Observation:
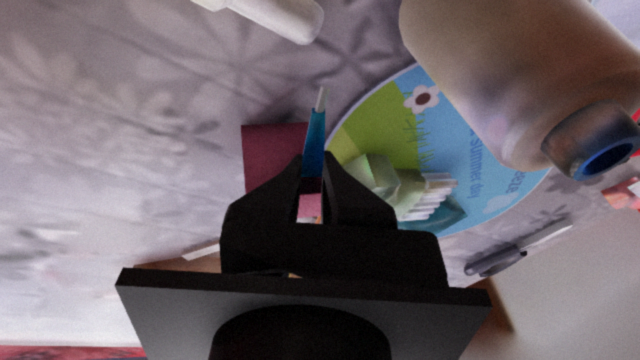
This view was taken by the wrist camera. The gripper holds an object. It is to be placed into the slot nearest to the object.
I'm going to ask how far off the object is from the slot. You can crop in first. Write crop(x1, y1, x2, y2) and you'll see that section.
crop(240, 90, 370, 220)
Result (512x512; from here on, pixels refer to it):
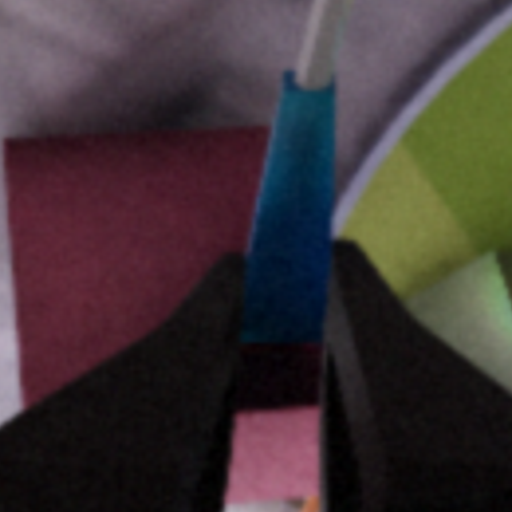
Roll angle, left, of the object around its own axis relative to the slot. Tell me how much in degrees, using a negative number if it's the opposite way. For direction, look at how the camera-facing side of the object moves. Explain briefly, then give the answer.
Across its leading end, its midline runs from (231, 331) to (328, 340)
Matched to the slot, that would run from (232, 337) to (327, 334)
So it's rolled about 12° left
=> 12
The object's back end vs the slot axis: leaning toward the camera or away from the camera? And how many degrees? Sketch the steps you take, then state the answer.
Leading end at (280, 335)
50 mm back along its center line: (323, 4)
If it were straight, that would be at (319, 58)
The difference has a component of 63.0 px away from the camera
At about 5.74 px/mm, that's 63.0 / 5.74 = 11.0 mm
Its back end leans asin(11.0 / 50) = 13° that way, so its leading end points toward the camera
=> away, 13°
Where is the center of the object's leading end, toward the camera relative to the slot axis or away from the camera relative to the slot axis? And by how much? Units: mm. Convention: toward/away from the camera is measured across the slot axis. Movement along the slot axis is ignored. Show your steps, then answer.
Leading end at (280, 335), slot at (260, 335)
Gap along the axis ≈ 0.8 mm
Pushed straight in, it lands at (279, 339)
Its miss has a component of 1.3 px toward the camera
Scale that way ≈ 5.67 px/mm
Offset = 1.3 / 5.67 = 0.2 mm
=> toward, 0.2 mm
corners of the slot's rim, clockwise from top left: (205, 323), (307, 316), (315, 348), (211, 356)
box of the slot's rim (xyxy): [205, 316, 315, 356]
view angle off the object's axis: 51°
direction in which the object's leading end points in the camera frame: [-0.12, 0.77, 0.63]
